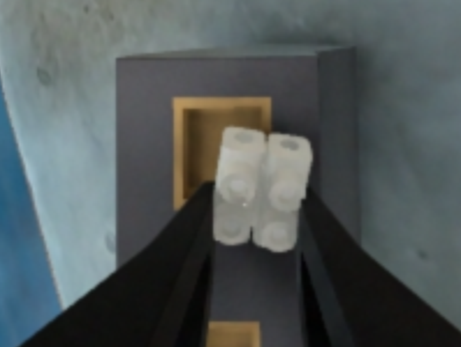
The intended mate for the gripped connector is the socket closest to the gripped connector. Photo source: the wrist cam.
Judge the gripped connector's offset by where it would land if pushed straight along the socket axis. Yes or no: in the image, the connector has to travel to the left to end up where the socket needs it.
Yes
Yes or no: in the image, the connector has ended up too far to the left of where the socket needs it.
No
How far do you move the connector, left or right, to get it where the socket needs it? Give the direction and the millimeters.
10.4 mm left
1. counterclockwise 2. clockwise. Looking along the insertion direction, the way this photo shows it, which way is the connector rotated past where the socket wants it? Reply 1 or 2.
2
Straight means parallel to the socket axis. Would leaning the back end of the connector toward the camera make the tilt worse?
No
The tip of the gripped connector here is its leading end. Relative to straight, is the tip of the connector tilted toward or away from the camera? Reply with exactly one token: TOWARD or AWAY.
TOWARD
